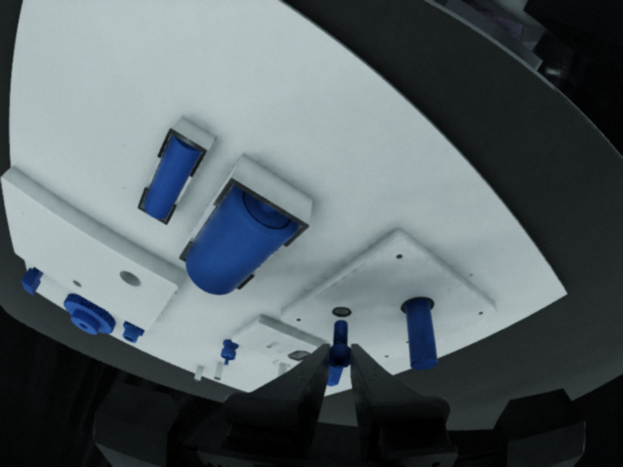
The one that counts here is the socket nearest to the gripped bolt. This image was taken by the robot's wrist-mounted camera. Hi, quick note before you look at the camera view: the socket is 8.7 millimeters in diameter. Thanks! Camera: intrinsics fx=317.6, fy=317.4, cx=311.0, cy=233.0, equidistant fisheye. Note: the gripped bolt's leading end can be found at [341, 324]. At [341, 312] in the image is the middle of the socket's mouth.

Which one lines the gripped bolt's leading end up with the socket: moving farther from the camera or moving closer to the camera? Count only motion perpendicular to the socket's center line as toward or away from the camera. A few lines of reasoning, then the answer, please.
Leading end at [341, 324], socket at [341, 312]
Gap along the axis ≈ 12.7 mm
Pushed straight in, it lands at [341, 306]
Its miss has a component of 5.3 px closer to the camera
Scale that way ≈ 0.81 px/mm
Offset = 5.3 / 0.81 = 6.5 mm
Answer: farther
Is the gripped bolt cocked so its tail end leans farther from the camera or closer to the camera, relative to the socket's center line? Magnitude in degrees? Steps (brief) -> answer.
Leading end at [341, 324]
20 mm back along its center line: [340, 350]
If it were straight, that would be at [339, 353]
The difference has a component of 3.0 px closer to the camera
At about 0.69 px/mm, that's 3.0 / 0.69 = 4.3 mm
Its tail end leans asin(4.3 / 20) = 12° that way, so its leading end points farther from the camera
Answer: closer, 12°
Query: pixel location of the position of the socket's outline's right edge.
[348, 312]
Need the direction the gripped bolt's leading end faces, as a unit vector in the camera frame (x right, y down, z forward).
[0.08, -0.53, 0.84]
